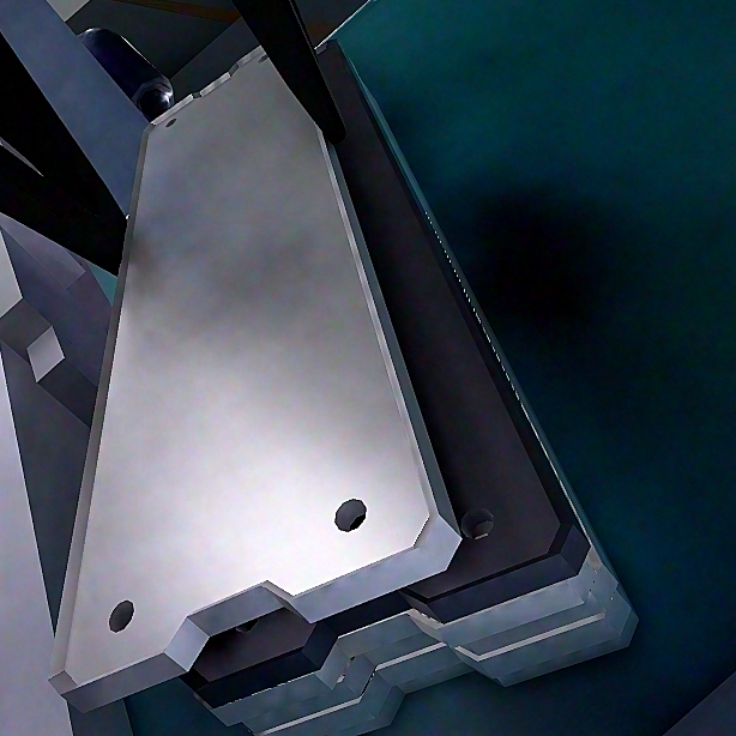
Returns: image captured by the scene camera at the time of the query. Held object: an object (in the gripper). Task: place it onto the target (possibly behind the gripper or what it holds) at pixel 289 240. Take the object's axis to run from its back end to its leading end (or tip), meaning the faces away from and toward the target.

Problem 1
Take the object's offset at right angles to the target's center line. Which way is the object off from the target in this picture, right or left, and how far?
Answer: Left, 9.6 mm

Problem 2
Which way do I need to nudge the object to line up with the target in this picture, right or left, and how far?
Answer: Right, 9.6 mm
